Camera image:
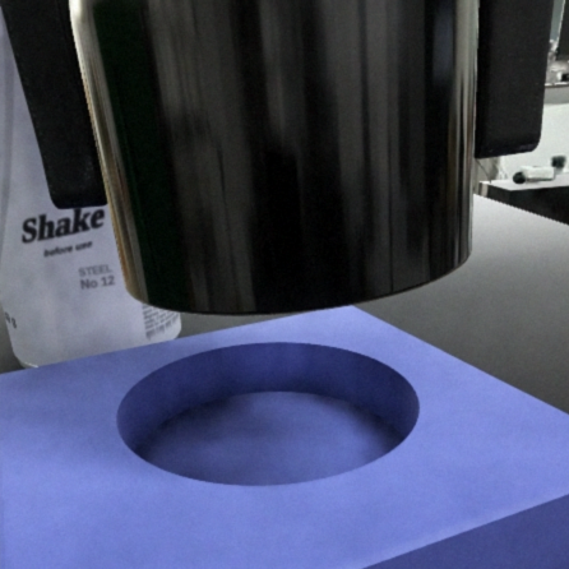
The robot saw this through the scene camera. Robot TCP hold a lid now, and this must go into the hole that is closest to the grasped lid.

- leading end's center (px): (291, 258)
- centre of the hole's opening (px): (265, 397)
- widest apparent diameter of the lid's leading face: 347 px
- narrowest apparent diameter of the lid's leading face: 88 px
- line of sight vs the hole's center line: 63 deg
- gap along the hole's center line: 26.8 mm
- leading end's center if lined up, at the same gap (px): (257, 253)
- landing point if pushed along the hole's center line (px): (296, 407)
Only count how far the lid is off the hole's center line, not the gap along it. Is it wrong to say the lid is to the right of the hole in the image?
No
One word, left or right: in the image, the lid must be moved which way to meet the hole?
left
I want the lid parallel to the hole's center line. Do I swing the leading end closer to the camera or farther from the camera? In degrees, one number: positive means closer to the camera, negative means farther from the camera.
0
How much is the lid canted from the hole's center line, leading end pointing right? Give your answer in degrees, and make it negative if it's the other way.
3
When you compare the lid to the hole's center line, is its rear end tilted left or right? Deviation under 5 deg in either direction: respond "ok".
ok
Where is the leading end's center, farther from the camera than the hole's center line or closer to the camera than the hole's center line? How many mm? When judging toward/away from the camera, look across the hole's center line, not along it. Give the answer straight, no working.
closer, 4.3 mm
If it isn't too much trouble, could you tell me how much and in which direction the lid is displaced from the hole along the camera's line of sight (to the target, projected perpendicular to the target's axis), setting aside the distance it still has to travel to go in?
4.3 mm toward the camera
